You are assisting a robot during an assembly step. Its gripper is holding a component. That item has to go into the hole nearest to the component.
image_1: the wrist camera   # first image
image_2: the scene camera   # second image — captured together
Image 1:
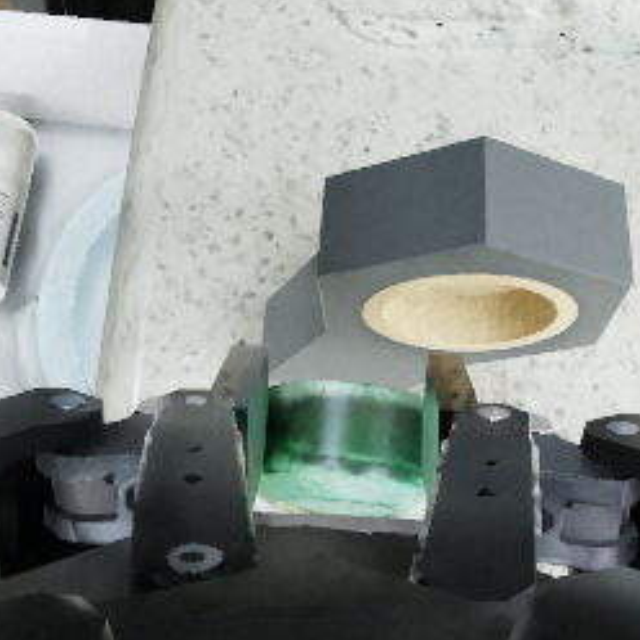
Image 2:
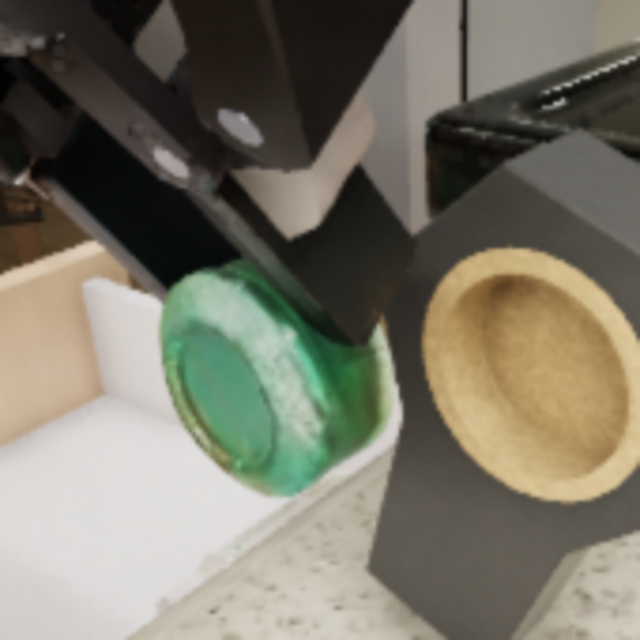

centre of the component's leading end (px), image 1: [346, 406]
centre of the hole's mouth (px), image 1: [469, 316]
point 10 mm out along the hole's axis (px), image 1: [469, 356]
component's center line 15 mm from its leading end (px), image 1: [341, 474]
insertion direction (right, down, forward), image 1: [0.06, -0.83, 0.55]
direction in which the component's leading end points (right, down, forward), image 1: [0.07, -0.83, 0.55]
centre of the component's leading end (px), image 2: [315, 351]
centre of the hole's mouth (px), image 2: [529, 381]
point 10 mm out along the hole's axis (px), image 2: [499, 403]
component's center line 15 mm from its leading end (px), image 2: [253, 383]
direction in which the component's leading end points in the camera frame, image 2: [0.63, -0.45, 0.64]
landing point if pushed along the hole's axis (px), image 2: [407, 301]
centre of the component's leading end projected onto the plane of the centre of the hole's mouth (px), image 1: [353, 291]

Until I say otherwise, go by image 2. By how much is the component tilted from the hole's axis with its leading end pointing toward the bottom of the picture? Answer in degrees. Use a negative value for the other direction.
+0.6

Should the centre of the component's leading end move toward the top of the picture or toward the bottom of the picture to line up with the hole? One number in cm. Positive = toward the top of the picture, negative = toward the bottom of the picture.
-2.53

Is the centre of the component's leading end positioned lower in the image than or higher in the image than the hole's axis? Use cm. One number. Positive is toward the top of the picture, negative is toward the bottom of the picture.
+2.53

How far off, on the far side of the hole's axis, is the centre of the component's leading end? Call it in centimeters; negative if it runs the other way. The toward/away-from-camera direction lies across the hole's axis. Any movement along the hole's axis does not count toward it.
+1.65

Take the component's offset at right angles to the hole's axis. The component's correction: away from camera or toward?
Toward the camera.
